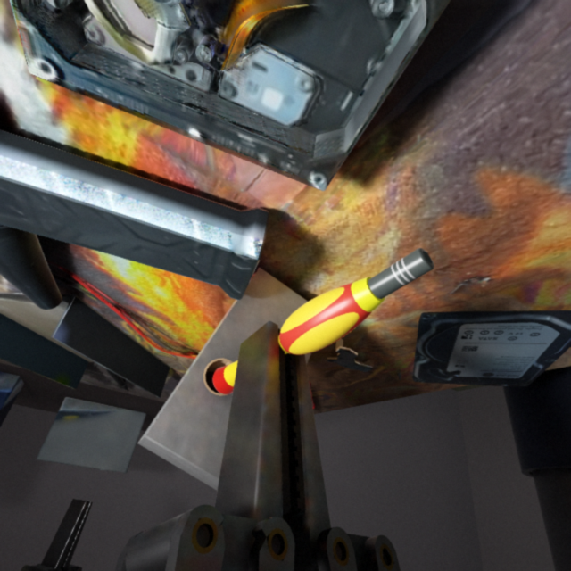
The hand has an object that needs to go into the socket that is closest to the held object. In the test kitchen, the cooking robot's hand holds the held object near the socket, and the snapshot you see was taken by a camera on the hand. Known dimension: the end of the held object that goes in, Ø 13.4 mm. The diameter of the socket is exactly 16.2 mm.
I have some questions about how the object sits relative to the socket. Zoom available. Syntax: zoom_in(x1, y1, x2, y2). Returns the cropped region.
zoom_in(170, 340, 270, 440)
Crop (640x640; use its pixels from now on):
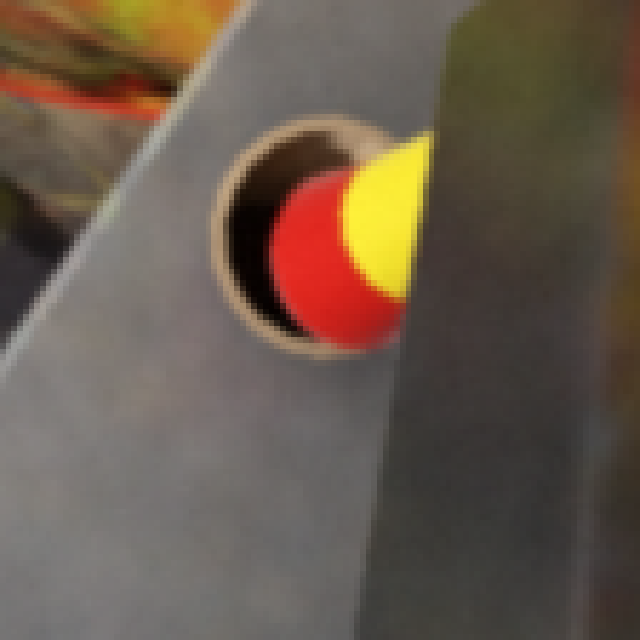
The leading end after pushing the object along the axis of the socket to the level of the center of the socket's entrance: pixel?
(323,279)
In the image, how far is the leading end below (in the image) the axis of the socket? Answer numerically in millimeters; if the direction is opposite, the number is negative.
3.5
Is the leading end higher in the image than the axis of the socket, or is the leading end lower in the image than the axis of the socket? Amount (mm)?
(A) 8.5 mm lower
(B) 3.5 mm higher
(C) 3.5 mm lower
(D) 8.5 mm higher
C
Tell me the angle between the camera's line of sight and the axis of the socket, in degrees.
19 degrees
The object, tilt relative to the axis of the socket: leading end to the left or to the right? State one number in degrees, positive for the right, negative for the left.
-16
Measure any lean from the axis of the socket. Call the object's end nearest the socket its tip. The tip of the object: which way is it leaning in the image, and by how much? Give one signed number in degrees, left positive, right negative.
16°
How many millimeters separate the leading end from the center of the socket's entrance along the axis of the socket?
4.5 mm
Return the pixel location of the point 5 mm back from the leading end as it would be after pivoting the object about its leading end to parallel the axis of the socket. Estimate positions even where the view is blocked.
(358,253)
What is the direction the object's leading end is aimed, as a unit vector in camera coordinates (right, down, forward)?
[-0.64, 0.49, 0.59]
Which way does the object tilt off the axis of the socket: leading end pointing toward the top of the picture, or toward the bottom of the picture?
Down
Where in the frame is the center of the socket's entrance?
(329,234)
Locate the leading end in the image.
(339,267)
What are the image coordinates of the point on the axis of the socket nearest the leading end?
(345,221)
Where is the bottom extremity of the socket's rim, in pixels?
(319,343)
